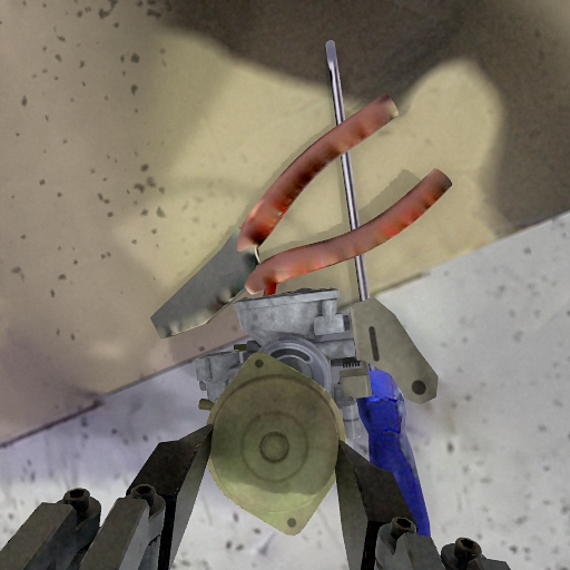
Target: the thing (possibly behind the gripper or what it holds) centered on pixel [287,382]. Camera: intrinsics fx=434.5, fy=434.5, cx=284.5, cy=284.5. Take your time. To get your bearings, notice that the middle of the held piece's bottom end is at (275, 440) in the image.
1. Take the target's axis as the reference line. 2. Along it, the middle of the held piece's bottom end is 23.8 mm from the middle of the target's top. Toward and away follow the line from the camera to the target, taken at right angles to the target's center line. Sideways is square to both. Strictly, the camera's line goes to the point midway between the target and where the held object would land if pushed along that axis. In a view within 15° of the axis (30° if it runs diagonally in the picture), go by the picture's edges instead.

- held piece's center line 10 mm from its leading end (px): (274, 446)
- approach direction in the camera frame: [0.11, 0.02, 0.99]
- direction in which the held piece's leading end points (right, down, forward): [-0.01, 0.16, 0.99]
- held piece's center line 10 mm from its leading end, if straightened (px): (271, 450)
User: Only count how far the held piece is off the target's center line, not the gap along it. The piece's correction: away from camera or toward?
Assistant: Toward the camera.
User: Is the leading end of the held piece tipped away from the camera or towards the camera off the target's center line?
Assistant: away
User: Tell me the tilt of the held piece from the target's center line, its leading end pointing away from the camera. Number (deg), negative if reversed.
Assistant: 10
